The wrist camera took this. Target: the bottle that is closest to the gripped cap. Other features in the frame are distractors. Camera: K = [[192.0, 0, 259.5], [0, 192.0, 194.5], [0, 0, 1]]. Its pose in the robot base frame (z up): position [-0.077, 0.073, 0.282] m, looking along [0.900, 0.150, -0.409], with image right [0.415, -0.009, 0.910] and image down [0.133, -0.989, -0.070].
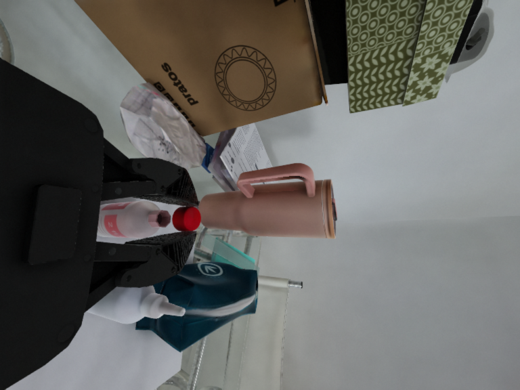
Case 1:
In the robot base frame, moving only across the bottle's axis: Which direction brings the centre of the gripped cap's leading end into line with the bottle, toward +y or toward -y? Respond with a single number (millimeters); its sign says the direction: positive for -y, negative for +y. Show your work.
Move toward the bottom of the picture ≈ -0.7 mm, along [0.04, -1.00, 0.00]
Move away from the viewer ≈ 2.1 mm, along [1.00, 0.04, 0.00]
y: -0.7 × -1.0 + 2.1 × 0.04 = 0.8 mm
=> -0.8
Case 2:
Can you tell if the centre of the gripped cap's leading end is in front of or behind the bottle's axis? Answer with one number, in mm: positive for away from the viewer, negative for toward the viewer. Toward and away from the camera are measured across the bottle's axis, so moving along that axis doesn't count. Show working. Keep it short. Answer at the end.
Leading end at (181, 218), bottle at (163, 218)
Gap along the axis ≈ 27.3 mm
Pushed straight on, it lands at (161, 219)
Its miss has a component of 1.7 px toward the viewer
Scale that way ≈ 0.83 px/mm
Offset = 1.7 / 0.83 = 2.0 mm
=> -2.0
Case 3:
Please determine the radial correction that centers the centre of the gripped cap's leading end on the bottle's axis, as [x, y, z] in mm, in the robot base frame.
[2.0, 0.7, 0.0]
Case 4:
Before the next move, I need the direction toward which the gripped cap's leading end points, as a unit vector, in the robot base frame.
[0.00, 0.01, -1.00]
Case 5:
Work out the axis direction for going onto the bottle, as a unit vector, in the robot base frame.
[0.00, 0.00, -1.00]
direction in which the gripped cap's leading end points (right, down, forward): [-0.91, 0.06, 0.41]
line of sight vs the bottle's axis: 39 deg
